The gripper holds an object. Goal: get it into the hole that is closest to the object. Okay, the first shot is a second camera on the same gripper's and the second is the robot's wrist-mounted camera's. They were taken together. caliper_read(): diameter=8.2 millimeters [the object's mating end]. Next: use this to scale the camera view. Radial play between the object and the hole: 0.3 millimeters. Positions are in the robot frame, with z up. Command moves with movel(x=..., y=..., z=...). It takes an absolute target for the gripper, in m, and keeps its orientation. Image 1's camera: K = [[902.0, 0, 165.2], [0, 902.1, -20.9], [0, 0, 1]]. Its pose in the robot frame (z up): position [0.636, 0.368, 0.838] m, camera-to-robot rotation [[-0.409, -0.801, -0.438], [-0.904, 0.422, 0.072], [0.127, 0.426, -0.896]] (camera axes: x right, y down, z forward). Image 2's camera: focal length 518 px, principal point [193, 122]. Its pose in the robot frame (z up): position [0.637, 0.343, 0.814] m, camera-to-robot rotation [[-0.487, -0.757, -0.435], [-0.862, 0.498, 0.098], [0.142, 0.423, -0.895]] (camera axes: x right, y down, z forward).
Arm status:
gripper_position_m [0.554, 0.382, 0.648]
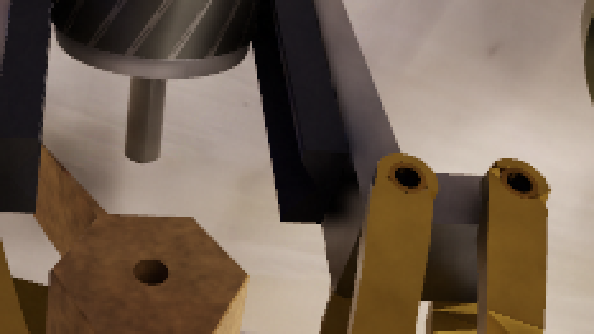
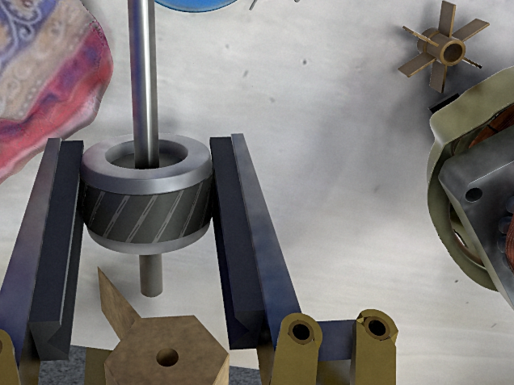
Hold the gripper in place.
movel(x=0.554, y=0.382, z=0.648)
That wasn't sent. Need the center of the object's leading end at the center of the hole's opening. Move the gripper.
movel(x=0.521, y=0.395, z=0.648)
